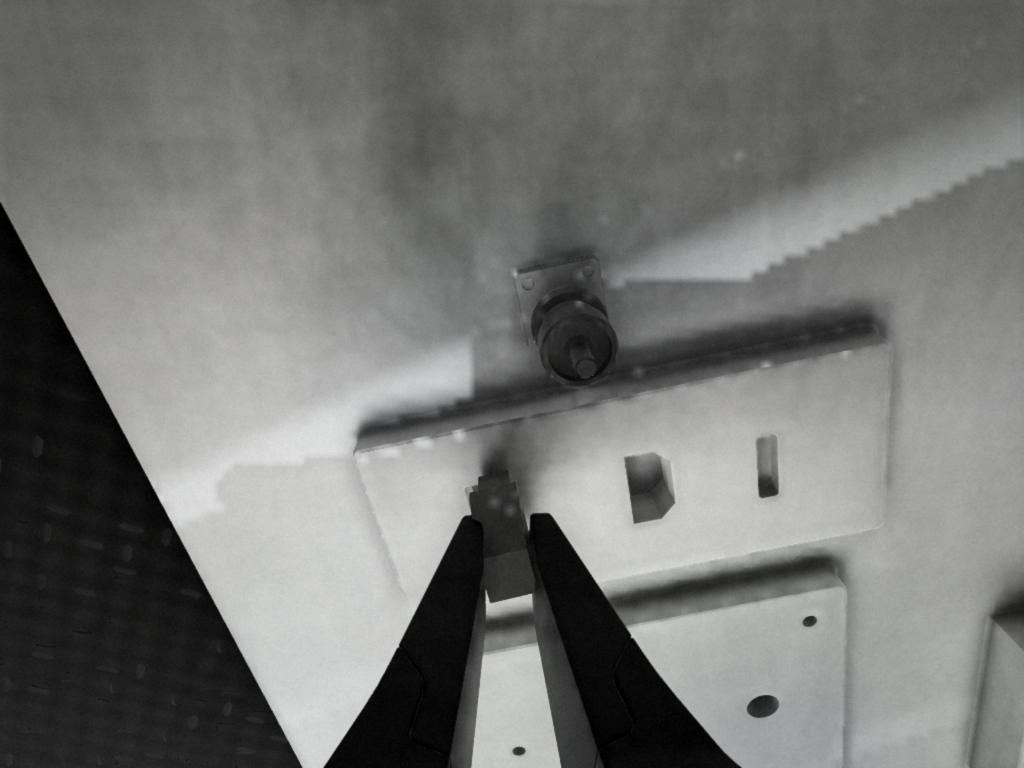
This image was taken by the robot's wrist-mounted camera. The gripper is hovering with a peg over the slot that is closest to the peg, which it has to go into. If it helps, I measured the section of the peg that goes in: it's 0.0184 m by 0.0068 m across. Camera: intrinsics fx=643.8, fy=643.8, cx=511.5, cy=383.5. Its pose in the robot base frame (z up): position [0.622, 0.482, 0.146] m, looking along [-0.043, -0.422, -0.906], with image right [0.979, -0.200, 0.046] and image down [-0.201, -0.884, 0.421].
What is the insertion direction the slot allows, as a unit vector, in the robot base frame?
[0.00, 0.00, -1.00]

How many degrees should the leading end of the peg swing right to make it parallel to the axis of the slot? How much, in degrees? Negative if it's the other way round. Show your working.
Leading end at (502, 509)
20 mm back along its center line: (506, 559)
If it were straight, that would be at (506, 571)
The difference has a component of 0.9 px right
At about 5.15 px/mm, that's 0.9 / 5.15 = 0.2 mm
Its rear end leans asin(0.2 / 20) = 1° that way, so its leading end points left
Answer: 1

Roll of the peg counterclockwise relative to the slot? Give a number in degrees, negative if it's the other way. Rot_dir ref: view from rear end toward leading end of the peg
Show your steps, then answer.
Across its leading end, its midline runs from (488, 513) to (517, 506)
Matched to the slot, that would run from (488, 512) to (517, 506)
So it's rolled about 1° counterclockwise
Answer: 1

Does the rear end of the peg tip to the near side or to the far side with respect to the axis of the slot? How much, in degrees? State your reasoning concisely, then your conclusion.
If it were straight, the peg would be seen about 36° from end-on
It's seen about 28° from end-on
Its rear end leans 36 - 28 = 8° to the near side, so its leading end points to the far side
Answer: near side, 8°

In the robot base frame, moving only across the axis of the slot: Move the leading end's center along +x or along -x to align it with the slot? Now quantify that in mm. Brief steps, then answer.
Move right ≈ -3.0 mm, along [0.98, -0.18, 0.00]
Move to the far side ≈ 4.6 mm, along [-0.18, -0.98, 0.00]
x: -3.0 × 0.98 + 4.6 × -0.18 = -3.8 mm
Answer: -x, 3.8 mm

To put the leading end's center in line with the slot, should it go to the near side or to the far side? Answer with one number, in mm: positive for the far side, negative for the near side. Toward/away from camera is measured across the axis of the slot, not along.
4.6

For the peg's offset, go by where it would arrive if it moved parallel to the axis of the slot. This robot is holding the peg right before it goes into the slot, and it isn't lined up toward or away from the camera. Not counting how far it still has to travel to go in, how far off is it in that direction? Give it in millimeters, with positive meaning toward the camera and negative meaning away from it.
+4.6 mm

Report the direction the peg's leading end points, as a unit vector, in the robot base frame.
[-0.03, -0.13, -0.99]

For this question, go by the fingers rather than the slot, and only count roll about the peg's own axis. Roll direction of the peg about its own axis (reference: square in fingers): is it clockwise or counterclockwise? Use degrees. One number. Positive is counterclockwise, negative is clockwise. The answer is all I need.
13

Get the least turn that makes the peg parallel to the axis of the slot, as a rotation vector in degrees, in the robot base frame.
[7, -2, 0]

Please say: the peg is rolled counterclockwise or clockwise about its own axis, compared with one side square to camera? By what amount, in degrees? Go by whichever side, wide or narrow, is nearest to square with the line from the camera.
counterclockwise, 9°

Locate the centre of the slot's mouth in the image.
(490, 519)

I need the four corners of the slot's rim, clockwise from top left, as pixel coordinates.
(464, 487), (497, 481), (514, 549), (483, 555)

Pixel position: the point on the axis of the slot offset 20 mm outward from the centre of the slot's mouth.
(491, 579)

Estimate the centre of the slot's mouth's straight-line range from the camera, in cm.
15.1 cm

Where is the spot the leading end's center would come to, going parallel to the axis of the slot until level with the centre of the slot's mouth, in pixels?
(502, 502)

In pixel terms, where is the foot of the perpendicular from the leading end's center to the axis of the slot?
(490, 527)
